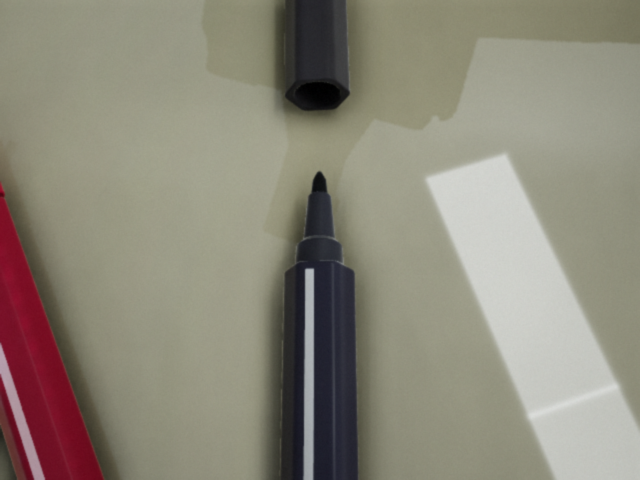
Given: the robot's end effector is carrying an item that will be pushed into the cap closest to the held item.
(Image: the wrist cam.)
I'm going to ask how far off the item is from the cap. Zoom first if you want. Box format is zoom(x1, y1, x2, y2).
zoom(160, 0, 540, 380)
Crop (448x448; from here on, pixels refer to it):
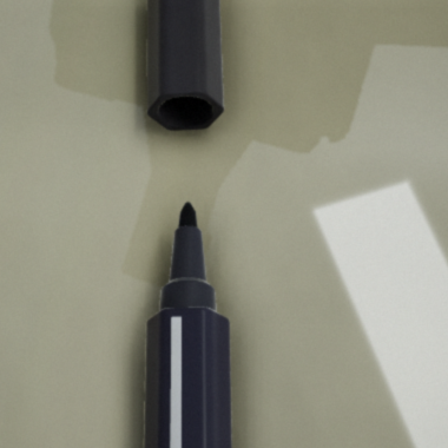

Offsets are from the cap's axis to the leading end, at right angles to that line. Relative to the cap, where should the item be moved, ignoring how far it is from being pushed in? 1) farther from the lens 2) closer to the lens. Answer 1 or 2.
1

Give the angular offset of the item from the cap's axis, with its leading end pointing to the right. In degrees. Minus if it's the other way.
1
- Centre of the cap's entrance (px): [185, 112]
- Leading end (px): [188, 202]
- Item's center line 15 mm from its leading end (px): [188, 301]
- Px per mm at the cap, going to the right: 6.7
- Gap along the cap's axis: 16 mm
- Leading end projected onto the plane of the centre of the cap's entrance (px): [186, 103]
